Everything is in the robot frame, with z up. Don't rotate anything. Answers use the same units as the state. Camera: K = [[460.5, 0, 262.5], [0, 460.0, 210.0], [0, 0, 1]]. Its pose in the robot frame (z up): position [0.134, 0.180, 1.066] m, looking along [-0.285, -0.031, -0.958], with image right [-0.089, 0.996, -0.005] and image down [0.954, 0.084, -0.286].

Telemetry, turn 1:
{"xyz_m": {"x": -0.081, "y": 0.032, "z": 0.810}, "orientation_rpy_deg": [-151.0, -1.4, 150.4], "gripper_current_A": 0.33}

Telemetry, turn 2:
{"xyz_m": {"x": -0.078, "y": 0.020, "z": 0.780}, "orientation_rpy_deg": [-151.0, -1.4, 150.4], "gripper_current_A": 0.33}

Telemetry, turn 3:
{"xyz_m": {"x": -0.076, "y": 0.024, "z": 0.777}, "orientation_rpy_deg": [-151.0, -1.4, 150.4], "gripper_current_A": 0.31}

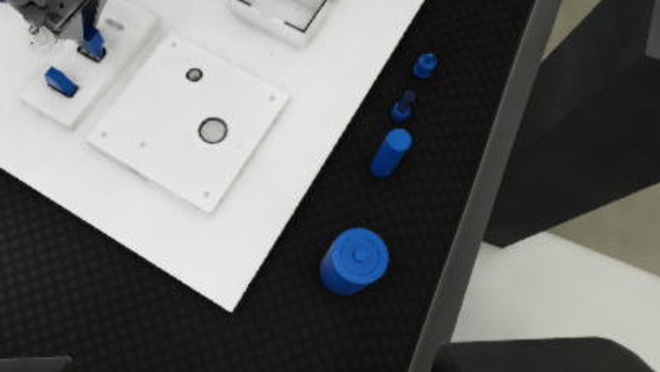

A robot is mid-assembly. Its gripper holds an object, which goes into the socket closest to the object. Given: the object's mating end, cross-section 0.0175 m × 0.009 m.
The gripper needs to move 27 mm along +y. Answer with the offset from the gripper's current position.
{"x": 0.000, "y": 0.027, "z": 0.000}

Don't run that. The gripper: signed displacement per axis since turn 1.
{"x": 0.005, "y": -0.008, "z": -0.033}
